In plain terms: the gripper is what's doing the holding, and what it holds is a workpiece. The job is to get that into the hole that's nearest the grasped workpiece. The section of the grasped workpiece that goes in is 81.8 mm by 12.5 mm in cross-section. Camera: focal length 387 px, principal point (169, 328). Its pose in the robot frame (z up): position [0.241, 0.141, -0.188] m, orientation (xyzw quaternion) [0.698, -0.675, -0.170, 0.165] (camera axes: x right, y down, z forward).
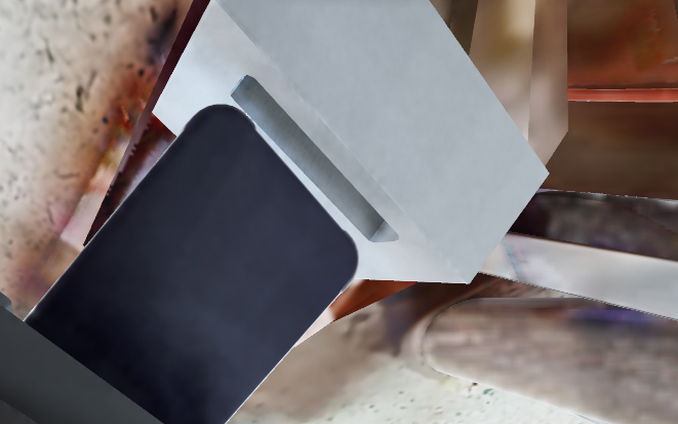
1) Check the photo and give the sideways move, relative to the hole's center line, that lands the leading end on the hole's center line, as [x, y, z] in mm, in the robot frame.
[-7.6, -3.1, -9.2]
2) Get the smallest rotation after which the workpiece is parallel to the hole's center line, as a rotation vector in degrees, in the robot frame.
[4, 3, 3]
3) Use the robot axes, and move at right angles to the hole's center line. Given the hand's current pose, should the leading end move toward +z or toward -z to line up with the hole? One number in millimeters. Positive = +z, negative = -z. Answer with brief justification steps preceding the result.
Move to the right ≈ 3.4 mm, along [-0.48, -0.82, 0.31]
Move away from the viewer ≈ 11.9 mm, along [-0.50, -0.03, -0.86]
z: 3.4 × 0.31 + 11.9 × -0.86 = -9.2 mm
Answer: -9.2
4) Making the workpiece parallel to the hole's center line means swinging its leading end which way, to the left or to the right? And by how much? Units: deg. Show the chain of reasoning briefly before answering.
Leading end at (297, 181)
50 mm back along its center line: (203, 289)
If it were straight, that would be at (212, 295)
The difference has a component of 10.8 px to the left
At about 2.84 px/mm, that's 10.8 / 2.84 = 3.8 mm
Its back end leans asin(3.8 / 50) = 4° that way, so its leading end points to the right
Answer: 4 degrees left
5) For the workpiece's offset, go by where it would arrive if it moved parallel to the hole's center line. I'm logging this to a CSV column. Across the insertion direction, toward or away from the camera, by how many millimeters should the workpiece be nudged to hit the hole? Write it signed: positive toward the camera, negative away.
-11.9
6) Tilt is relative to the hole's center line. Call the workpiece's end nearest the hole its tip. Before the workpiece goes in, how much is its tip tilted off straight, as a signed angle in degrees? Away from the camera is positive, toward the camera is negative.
-3°
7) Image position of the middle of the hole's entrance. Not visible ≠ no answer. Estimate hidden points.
(317, 169)
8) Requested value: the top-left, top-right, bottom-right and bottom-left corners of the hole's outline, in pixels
(247, 70), (403, 240), (370, 243), (227, 93)
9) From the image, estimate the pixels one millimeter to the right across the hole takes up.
2.6
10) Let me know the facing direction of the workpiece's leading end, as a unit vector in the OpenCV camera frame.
[0.65, -0.76, -0.04]
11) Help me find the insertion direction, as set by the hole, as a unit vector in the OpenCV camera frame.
[0.60, -0.80, 0.02]
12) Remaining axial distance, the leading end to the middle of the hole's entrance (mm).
14.9 mm
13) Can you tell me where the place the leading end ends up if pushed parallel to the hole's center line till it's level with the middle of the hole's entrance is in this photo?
(322, 147)
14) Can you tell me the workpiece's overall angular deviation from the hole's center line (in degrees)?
6
